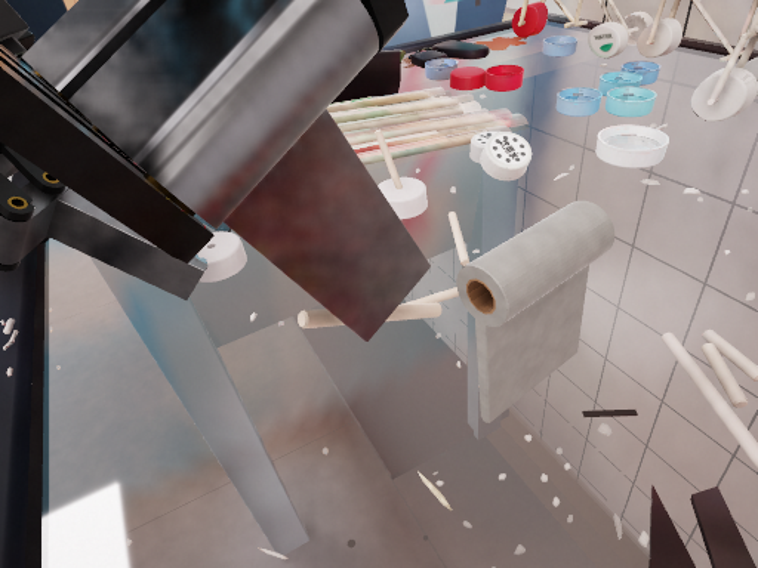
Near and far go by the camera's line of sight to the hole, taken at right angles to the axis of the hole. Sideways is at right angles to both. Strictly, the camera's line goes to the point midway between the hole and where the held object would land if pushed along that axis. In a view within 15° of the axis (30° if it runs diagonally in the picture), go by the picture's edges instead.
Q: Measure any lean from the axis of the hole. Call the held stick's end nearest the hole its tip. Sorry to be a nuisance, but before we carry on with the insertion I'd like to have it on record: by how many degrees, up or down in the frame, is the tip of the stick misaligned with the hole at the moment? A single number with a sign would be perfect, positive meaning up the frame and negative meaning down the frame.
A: -18°
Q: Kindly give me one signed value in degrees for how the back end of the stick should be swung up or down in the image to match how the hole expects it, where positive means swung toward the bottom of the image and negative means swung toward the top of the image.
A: +18°
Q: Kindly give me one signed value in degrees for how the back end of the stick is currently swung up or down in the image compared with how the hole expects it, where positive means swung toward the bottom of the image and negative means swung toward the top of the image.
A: -18°
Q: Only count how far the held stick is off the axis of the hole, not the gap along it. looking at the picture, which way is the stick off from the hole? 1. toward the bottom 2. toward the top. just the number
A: 2
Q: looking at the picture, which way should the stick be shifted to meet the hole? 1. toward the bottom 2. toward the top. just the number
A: 1
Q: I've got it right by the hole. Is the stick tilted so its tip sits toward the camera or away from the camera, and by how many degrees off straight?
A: Tip away from the camera, 22°
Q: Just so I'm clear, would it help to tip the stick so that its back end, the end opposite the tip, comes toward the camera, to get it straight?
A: No
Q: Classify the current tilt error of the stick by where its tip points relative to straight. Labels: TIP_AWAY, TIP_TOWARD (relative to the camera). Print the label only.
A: TIP_AWAY
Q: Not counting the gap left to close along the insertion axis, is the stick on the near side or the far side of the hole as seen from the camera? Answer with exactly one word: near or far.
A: far
